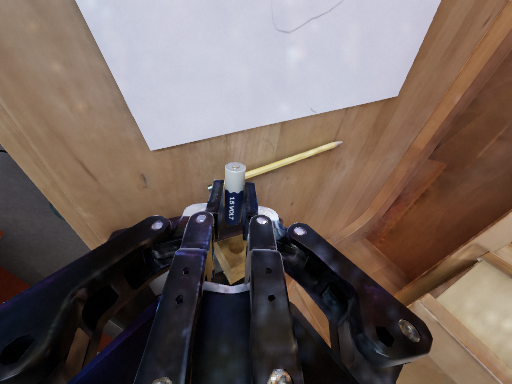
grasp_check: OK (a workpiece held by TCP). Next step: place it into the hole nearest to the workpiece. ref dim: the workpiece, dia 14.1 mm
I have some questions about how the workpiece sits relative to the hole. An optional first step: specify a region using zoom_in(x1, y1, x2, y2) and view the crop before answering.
zoom_in(160, 160, 270, 270)
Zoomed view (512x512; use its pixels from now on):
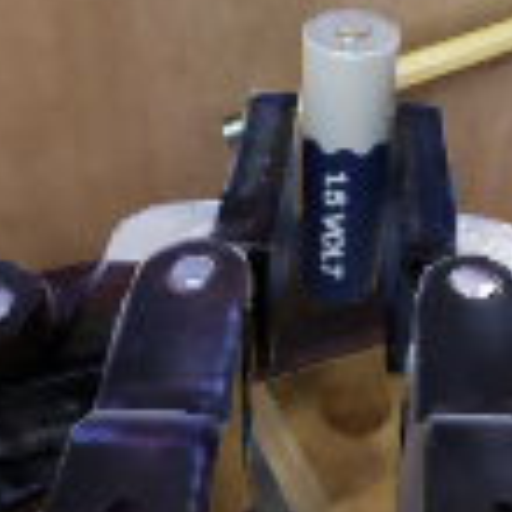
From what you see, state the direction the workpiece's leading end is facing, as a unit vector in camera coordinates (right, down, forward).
[-0.11, 0.81, 0.57]
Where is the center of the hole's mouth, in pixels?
x=357, y=405
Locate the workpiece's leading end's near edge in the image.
x=336, y=304
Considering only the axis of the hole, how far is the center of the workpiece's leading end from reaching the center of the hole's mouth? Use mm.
38.2 mm
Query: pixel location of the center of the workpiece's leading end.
x=339, y=276
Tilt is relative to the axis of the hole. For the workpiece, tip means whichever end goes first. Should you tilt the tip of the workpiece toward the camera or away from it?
away
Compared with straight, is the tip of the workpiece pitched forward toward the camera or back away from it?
The tip is pitched forward toward the camera.
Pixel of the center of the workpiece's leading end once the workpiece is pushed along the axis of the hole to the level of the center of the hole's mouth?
x=333, y=402
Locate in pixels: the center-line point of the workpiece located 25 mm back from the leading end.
x=344, y=165
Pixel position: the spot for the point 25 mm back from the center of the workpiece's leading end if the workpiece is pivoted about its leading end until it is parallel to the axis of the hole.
x=344, y=168
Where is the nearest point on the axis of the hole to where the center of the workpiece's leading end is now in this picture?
x=366, y=279
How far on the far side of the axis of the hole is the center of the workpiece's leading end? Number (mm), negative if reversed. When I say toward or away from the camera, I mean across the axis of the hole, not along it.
+0.5
